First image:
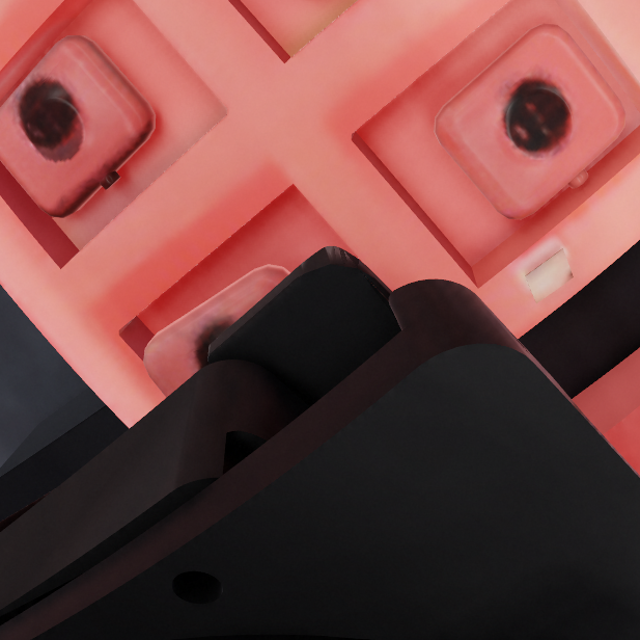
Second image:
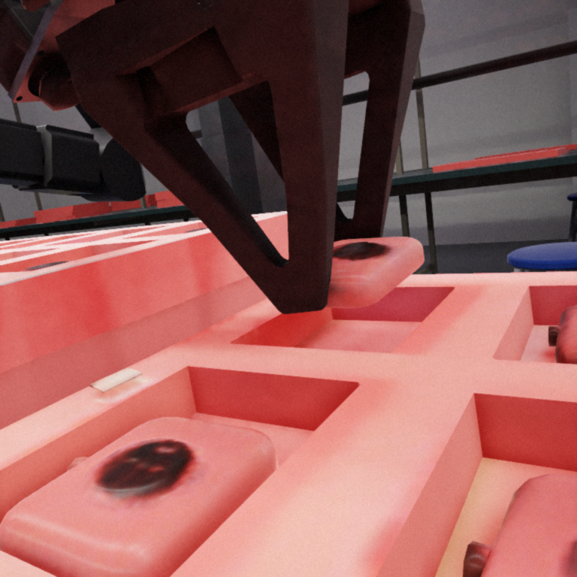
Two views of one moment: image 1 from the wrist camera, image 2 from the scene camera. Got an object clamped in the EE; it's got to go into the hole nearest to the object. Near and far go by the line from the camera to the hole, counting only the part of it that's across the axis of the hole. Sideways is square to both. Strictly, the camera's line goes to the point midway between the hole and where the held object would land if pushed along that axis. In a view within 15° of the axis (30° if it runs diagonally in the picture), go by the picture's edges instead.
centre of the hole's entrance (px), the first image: [263, 334]
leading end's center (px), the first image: [249, 357]
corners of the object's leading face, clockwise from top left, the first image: [137, 344], [278, 251], [363, 366], [223, 449]
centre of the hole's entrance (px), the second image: [351, 313]
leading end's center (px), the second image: [352, 282]
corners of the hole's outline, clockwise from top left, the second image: [227, 344], [327, 288], [457, 286], [391, 353]
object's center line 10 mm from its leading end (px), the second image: [346, 251]
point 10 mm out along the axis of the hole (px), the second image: [347, 281]
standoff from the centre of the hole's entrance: 9 mm
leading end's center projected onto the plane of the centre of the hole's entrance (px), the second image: [355, 310]
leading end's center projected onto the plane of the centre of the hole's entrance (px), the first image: [255, 342]
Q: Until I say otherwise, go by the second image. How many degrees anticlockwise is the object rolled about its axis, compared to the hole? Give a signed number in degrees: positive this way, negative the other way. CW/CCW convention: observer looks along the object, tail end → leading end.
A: -6
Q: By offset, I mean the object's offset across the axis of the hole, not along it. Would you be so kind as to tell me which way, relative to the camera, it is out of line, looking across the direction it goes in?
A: Away from the camera
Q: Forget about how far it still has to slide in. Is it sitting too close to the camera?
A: No
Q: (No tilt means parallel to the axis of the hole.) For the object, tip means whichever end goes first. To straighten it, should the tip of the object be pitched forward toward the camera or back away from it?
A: The tip should be pitched forward toward the camera.
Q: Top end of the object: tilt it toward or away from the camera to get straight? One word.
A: away
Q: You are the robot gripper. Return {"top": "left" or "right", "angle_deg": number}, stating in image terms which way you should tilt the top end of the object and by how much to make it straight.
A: {"top": "right", "angle_deg": 3}
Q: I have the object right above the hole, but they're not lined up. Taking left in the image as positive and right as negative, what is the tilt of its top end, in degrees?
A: 3°
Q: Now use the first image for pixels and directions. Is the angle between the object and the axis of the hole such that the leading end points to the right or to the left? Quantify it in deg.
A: left, 4°
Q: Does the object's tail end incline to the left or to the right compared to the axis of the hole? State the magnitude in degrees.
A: right, 4°
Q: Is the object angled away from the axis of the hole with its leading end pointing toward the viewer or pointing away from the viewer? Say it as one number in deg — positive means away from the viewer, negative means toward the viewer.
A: +5
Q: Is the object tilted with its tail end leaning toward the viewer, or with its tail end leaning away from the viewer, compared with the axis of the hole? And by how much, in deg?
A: toward, 5°
